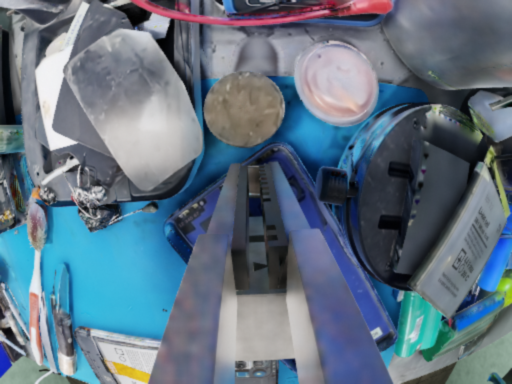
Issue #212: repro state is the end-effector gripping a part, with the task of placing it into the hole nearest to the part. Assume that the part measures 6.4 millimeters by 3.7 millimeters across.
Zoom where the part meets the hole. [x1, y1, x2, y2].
[180, 150, 300, 270]
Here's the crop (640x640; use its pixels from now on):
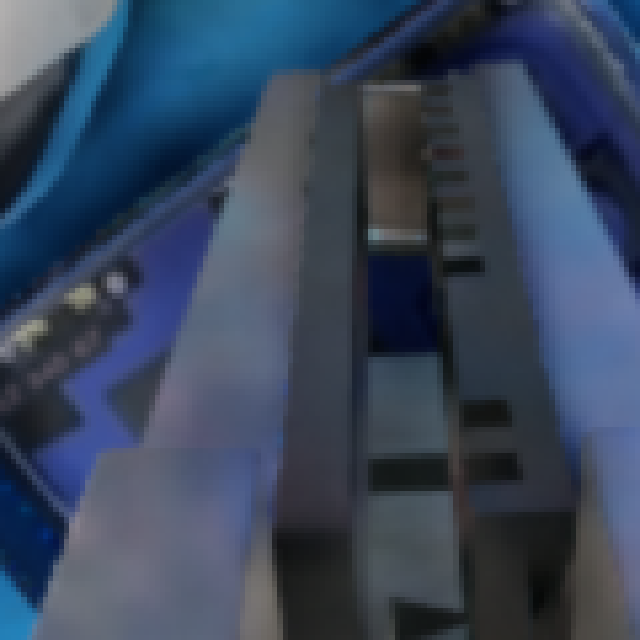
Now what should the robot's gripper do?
Roll the part 6.5° anticlockwise, as seen from its back end. Then push it straight in.
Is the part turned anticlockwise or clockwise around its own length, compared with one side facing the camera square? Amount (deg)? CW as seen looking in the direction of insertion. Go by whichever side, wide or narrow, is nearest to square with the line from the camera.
Hard to tell from this view: probably between 15.0° clockwise and 14.0° anticlockwise. I'd look again from closer, or from another side.
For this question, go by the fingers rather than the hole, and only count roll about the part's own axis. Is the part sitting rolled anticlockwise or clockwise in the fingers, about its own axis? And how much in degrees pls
Unclear from this view: probably between 14.0° clockwise and 16.0° anticlockwise. I'd look again from closer, or from another side.
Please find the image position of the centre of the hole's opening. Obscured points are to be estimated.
[415, 473]
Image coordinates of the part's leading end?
[404, 253]
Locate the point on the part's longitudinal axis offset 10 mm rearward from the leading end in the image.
[399, 120]
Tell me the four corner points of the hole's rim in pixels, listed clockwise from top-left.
[349, 457], [479, 452], [485, 488], [346, 494]
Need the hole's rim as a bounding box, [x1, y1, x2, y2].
[346, 452, 485, 494]
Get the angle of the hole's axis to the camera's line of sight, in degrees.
68.4°
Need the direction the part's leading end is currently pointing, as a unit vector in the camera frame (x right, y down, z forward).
[0.04, 0.98, 0.18]
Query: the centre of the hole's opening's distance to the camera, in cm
10.6 cm
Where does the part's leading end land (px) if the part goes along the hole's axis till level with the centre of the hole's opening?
[412, 469]
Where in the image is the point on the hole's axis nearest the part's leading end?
[407, 255]
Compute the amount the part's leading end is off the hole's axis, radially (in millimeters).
0.8 mm
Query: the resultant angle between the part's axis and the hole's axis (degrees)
0.7°
